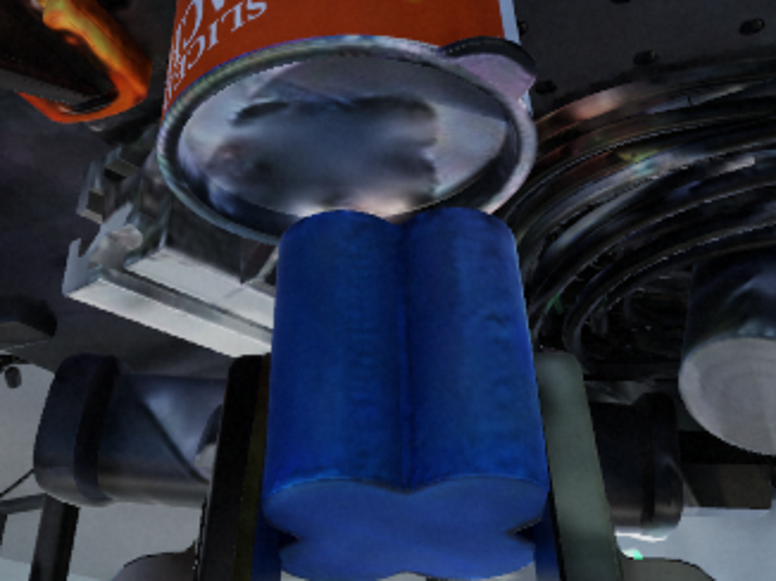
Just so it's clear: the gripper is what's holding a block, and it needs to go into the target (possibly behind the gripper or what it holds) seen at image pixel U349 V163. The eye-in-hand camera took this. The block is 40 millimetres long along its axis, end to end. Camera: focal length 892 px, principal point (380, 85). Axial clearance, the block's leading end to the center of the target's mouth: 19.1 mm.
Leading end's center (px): (396, 277)
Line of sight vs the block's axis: 56.0 deg
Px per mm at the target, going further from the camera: 3.2
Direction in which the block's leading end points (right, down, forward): [-0.02, -0.69, 0.72]
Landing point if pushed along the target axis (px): (392, 177)
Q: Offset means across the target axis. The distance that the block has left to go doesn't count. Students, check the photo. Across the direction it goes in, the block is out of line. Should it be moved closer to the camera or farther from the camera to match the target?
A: Closer
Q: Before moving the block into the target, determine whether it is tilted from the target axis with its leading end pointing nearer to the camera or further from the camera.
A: Further
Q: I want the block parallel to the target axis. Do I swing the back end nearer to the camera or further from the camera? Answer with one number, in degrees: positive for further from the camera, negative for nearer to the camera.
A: 8.1
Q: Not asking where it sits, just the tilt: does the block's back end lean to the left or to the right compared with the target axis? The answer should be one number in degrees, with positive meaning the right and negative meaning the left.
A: -0.3
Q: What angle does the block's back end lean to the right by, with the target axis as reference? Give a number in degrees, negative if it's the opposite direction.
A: -0.3
